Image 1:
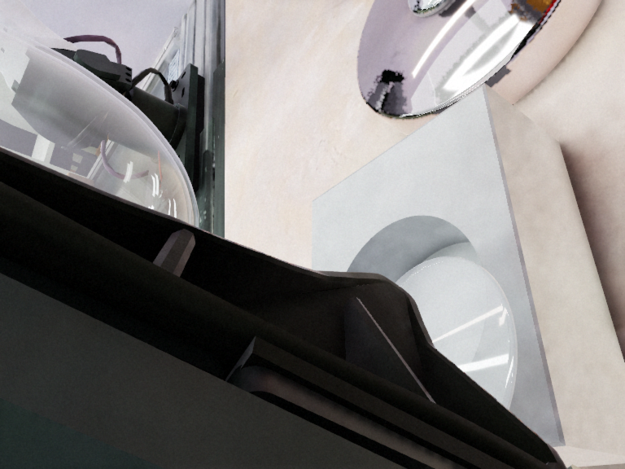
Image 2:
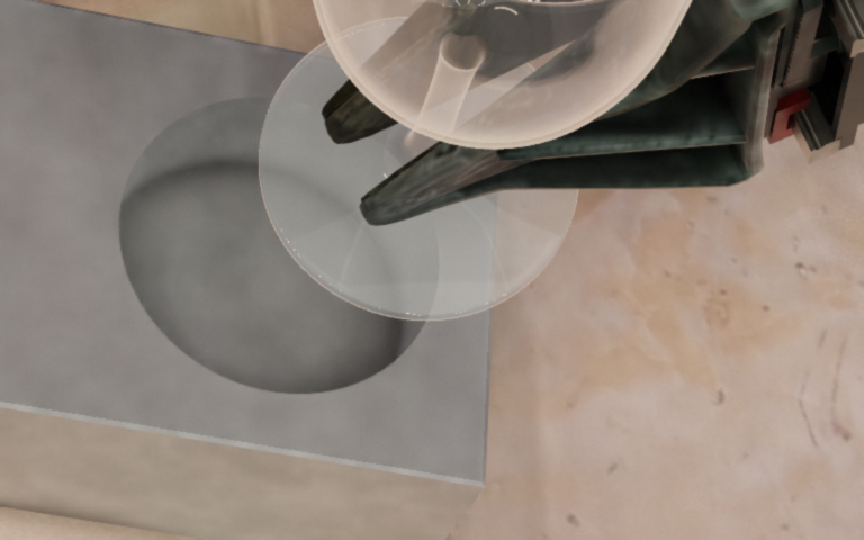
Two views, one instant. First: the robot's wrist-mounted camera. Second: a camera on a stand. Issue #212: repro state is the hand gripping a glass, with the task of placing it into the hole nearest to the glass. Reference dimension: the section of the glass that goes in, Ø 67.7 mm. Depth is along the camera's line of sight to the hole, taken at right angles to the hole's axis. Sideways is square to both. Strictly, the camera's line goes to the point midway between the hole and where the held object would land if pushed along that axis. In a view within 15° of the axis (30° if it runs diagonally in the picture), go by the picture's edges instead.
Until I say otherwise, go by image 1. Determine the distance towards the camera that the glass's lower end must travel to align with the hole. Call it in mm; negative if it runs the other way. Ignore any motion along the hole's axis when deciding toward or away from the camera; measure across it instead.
-27

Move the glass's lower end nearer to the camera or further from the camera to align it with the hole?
Further

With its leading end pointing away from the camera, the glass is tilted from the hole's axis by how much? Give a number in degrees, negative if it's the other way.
-11.0

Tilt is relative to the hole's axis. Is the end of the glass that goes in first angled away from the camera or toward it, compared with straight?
toward

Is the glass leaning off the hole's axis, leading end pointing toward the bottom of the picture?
Yes

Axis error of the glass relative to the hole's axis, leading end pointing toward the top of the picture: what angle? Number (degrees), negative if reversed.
-3.7
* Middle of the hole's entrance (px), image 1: (397, 311)
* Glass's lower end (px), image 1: (420, 371)
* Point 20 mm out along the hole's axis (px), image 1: (354, 296)
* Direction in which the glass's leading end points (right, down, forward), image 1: [0.85, 0.38, 0.36]
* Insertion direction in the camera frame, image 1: [0.78, 0.31, 0.54]
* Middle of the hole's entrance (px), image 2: (281, 242)
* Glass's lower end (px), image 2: (418, 169)
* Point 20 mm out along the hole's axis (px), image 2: (305, 199)
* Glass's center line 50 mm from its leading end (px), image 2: (453, 79)
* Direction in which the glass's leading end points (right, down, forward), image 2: [-0.14, 0.33, 0.94]
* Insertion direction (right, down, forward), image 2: [-0.29, 0.43, 0.85]
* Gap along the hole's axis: 12 mm
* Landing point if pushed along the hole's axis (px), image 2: (403, 193)
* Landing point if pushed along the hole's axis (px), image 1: (447, 378)

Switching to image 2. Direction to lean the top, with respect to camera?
Away from the camera.

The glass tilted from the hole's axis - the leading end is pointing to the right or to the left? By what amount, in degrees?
Right, 4.3°

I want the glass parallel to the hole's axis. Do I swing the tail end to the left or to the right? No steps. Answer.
Right
